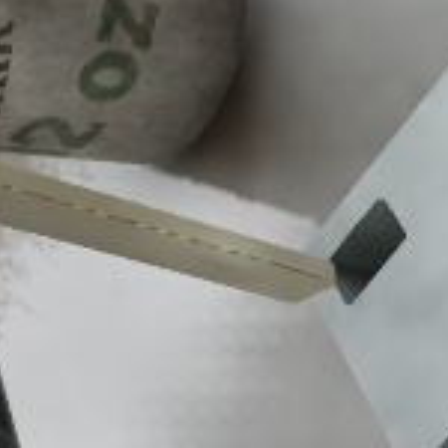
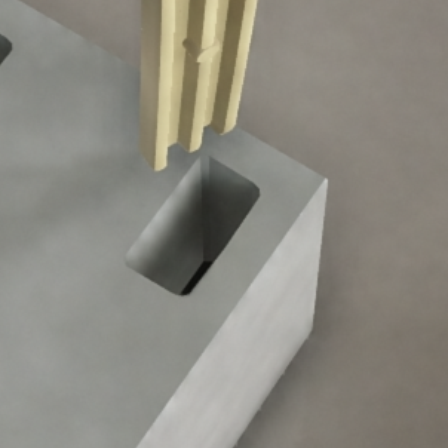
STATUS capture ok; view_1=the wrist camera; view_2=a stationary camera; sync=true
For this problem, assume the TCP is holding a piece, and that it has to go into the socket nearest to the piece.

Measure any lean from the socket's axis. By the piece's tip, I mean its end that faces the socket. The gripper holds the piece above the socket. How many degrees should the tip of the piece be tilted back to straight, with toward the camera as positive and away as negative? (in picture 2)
+5°
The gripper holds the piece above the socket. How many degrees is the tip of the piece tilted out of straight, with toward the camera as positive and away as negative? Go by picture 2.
-5°
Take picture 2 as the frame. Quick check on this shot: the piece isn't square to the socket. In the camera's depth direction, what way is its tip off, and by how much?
Away from the camera, 5°
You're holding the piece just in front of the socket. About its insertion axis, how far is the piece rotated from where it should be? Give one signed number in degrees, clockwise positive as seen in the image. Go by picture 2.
+24°
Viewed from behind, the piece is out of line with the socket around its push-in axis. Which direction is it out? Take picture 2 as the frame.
Clockwise
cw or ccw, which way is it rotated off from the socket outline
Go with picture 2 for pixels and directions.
cw
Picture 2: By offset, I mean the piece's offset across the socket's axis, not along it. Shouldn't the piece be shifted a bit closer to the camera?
Yes
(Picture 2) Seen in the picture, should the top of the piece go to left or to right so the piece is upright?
left
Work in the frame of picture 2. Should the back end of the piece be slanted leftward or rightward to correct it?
It should be slanted leftward.
